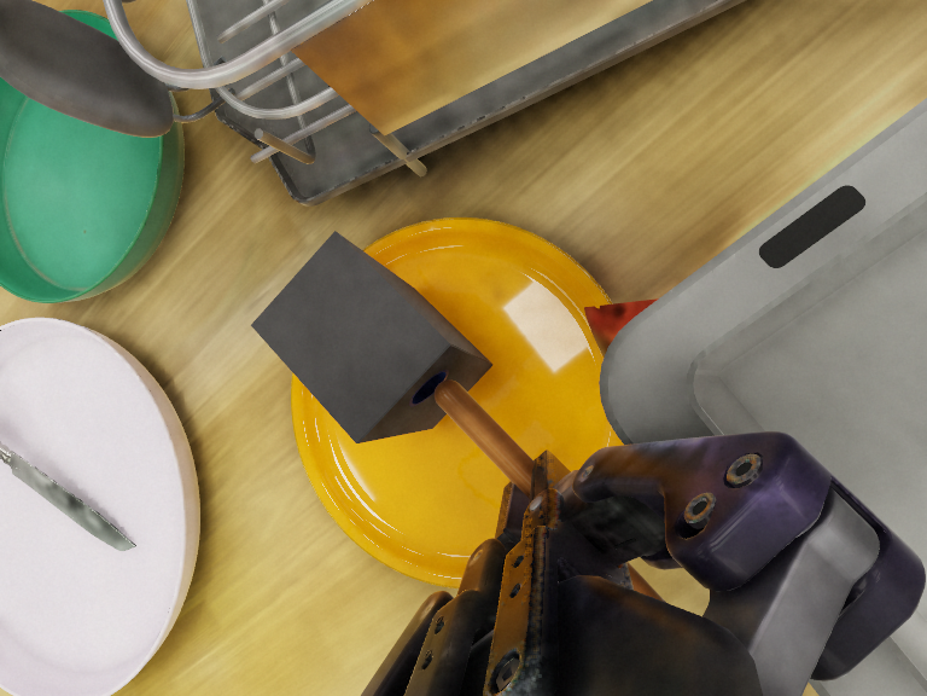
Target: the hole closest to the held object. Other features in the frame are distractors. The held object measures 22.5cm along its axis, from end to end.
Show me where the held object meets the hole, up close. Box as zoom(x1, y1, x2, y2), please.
zoom(380, 320, 570, 510)
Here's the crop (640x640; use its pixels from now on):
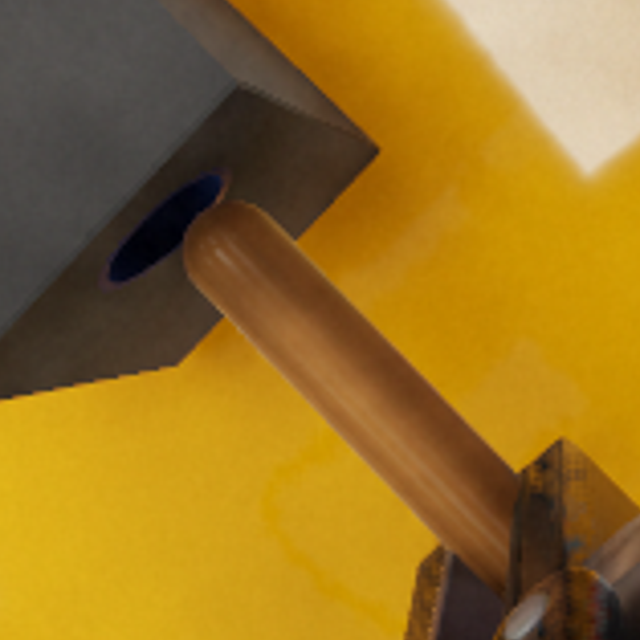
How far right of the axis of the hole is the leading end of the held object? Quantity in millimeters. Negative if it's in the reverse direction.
3.4
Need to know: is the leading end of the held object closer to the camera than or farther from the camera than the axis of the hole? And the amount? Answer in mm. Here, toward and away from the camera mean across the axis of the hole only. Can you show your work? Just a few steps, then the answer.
Leading end at (198, 214), hole at (166, 229)
Gap along the axis ≈ 2.4 mm
Pushed straight in, it lands at (182, 198)
Its miss has a component of 10.8 px closer to the camera
Scale that way ≈ 2.13 px/mm
Offset = 10.8 / 2.13 = 5.1 mm
Final answer: 5.1 mm closer
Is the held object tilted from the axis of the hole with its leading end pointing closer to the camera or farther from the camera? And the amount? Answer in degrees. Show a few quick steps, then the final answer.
If it were straight, the held object would be seen about 78° from end-on
It's seen about 85° from end-on
Its back end leans 85 - 78 = 7° farther from the camera, so its leading end points closer to the camera
Final answer: 7° closer
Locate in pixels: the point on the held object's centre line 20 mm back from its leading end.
(333, 355)
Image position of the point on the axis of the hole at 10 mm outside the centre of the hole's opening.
(231, 296)
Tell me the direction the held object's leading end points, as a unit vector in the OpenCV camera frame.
[-0.70, -0.71, 0.10]
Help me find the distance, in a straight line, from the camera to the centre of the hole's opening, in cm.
17.6 cm
